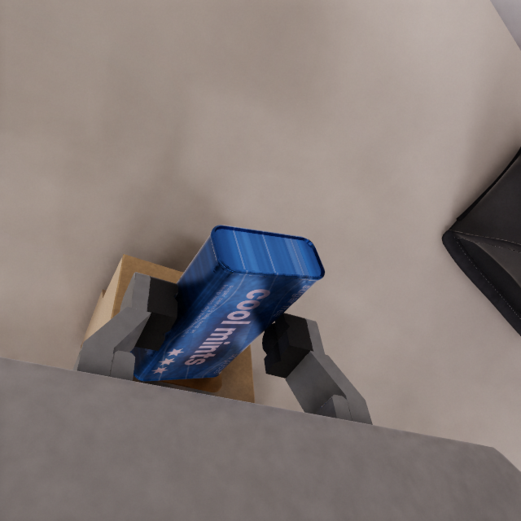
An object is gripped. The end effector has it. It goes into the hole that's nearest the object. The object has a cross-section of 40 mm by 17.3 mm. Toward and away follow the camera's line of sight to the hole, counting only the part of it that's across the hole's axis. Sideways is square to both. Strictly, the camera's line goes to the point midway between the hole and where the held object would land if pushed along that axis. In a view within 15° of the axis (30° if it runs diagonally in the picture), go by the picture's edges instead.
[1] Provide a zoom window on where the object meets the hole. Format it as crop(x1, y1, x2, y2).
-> crop(60, 190, 350, 480)
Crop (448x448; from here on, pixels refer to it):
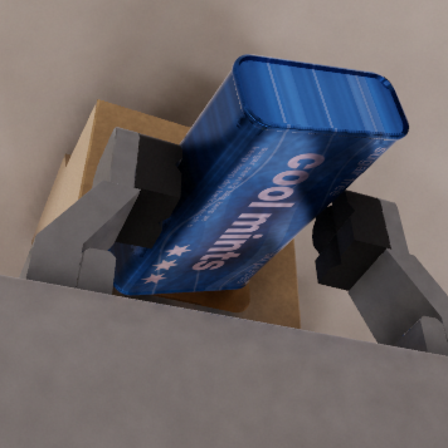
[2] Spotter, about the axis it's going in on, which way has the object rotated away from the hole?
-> Counterclockwise
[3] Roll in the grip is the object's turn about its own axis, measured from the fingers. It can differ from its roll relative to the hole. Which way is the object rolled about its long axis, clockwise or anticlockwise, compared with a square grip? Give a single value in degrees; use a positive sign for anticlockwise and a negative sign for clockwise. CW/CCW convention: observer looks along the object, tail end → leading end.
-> +15
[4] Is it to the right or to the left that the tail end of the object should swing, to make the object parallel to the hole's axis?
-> left
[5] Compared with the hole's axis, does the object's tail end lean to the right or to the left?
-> right
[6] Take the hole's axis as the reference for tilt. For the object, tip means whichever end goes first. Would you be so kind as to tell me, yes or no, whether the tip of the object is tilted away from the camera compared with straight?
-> Yes
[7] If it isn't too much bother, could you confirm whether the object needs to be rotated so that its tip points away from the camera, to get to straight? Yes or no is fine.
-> No
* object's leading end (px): (180, 263)
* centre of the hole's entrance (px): (182, 271)
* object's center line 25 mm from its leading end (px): (218, 220)
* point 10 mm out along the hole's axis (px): (196, 252)
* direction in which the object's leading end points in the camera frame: [-0.50, 0.57, 0.65]
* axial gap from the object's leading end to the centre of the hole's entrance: 2.3 mm
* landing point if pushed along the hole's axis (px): (177, 267)
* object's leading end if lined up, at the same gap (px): (185, 267)
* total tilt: 7°
